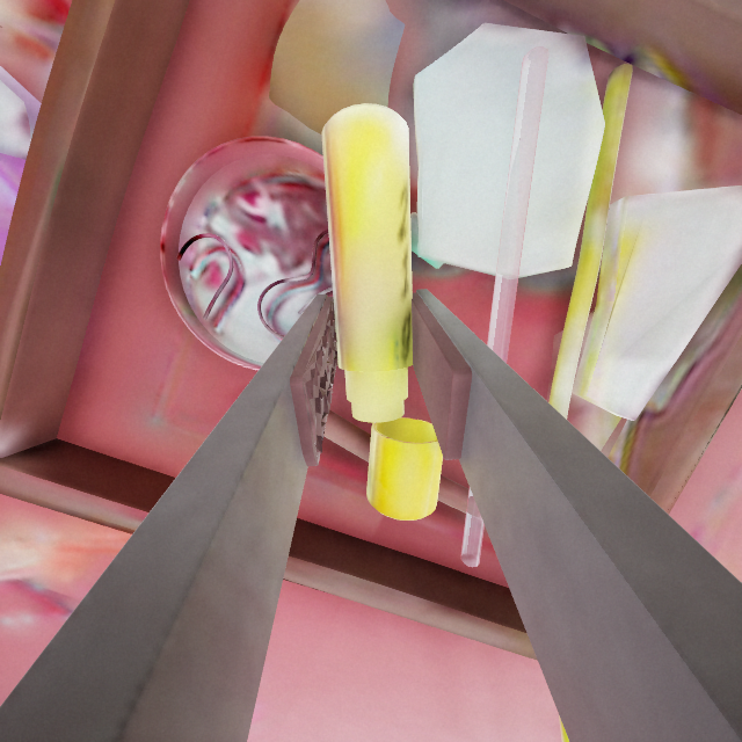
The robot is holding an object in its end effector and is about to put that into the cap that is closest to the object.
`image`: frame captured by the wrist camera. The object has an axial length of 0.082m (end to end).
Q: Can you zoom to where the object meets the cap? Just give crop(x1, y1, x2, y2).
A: crop(160, 160, 540, 540)
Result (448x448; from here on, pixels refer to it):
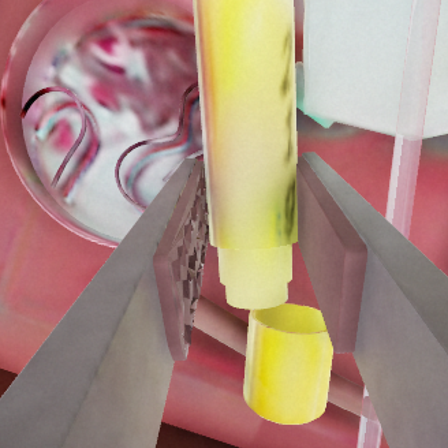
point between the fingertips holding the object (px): (251, 192)
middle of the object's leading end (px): (257, 298)
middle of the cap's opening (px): (292, 317)
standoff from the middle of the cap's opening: 0.45 cm
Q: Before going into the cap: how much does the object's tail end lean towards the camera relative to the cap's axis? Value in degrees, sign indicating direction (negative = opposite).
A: 2
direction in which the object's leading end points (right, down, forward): [0.05, 0.98, 0.19]
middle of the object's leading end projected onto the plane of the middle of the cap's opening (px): (255, 313)
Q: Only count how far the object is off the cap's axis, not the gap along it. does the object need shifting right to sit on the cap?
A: yes
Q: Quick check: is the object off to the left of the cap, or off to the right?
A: It's off to the left.
